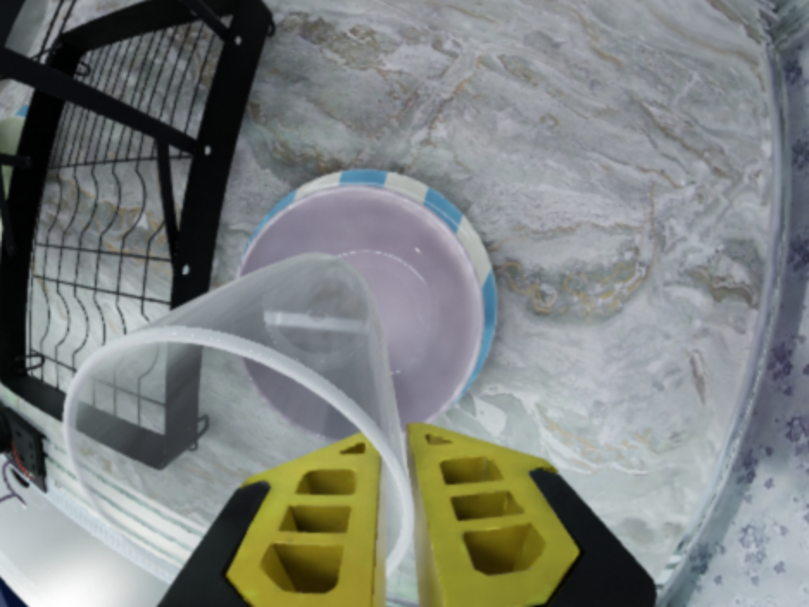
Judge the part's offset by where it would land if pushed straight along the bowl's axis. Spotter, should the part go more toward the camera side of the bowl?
Yes

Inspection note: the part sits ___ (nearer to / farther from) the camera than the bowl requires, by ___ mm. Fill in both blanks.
Farther from, 7.6 mm

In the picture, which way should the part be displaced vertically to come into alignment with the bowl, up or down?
Down

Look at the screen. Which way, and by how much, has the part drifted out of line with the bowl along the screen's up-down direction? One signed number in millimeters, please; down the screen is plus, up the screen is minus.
-7.9 mm

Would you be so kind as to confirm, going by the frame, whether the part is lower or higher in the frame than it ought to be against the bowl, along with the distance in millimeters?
Higher, 7.9 mm

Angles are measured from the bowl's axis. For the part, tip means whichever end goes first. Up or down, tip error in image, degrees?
Up 17°

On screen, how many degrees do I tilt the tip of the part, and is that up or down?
17°, down

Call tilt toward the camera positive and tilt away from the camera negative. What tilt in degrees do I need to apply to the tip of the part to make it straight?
+5°
